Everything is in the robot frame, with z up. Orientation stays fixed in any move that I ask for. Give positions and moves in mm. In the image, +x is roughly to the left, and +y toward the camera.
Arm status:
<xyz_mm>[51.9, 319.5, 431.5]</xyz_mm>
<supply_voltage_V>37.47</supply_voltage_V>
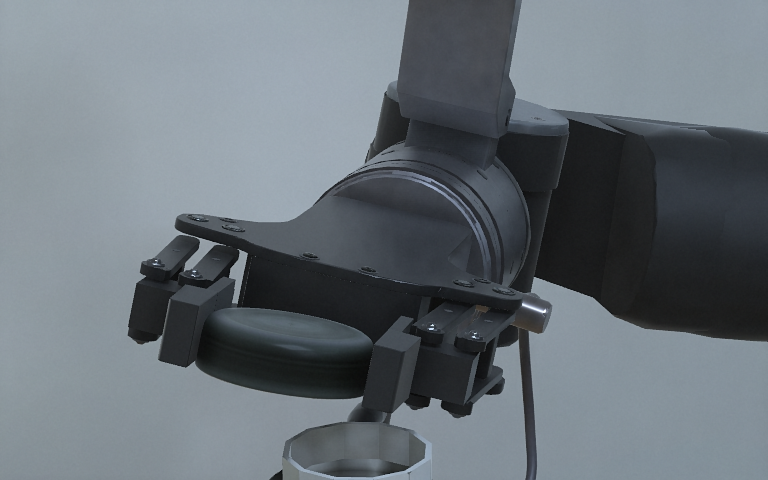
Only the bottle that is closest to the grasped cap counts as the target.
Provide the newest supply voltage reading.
37.47 V
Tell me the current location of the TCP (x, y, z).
[51.9, 319.5, 431.5]
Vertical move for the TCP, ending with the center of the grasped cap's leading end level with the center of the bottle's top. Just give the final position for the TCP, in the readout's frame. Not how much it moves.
[51.9, 319.5, 414.7]
